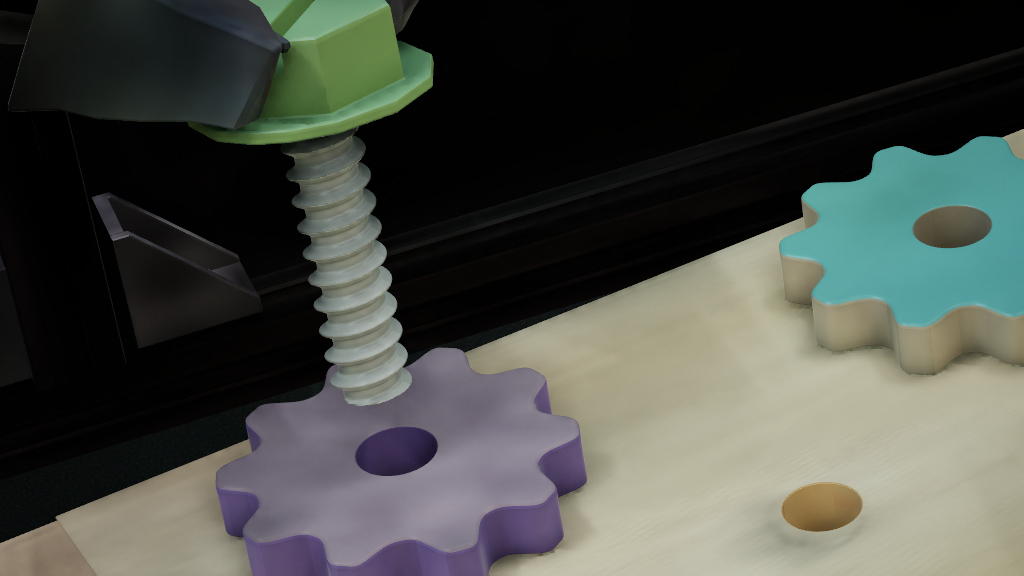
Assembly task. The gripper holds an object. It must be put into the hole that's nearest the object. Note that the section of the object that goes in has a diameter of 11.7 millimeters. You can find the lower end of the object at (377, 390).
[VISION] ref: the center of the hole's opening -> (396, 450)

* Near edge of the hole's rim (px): (401, 474)
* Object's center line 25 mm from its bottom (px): (344, 231)
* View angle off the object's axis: 66 deg
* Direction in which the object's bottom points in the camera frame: [0.17, 0.91, 0.38]
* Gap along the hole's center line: 10 mm
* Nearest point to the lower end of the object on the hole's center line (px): (385, 394)
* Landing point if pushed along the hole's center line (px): (388, 446)
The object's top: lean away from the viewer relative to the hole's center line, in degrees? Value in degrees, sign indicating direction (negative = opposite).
10
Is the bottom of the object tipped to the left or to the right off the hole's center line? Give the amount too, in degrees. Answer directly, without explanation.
0 deg
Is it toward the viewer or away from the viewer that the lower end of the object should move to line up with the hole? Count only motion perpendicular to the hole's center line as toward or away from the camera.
Toward
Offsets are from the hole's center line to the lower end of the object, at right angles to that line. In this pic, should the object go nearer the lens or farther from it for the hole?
Nearer
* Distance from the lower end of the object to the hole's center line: 2 mm
